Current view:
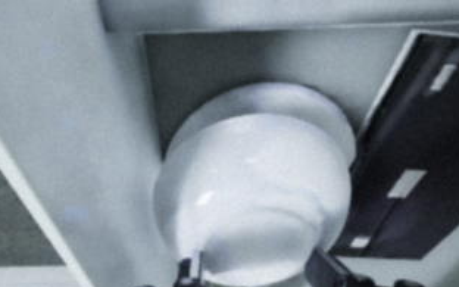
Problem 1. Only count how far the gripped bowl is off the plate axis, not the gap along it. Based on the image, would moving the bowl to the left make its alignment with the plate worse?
Yes

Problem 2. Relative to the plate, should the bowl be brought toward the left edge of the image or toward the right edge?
It should be brought toward the right edge.

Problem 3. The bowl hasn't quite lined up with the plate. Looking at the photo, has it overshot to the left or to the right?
It has overshot to the left.

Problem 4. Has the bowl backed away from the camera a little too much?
No

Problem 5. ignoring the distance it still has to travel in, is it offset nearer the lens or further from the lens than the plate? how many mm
nearer the lens, 19.9 mm
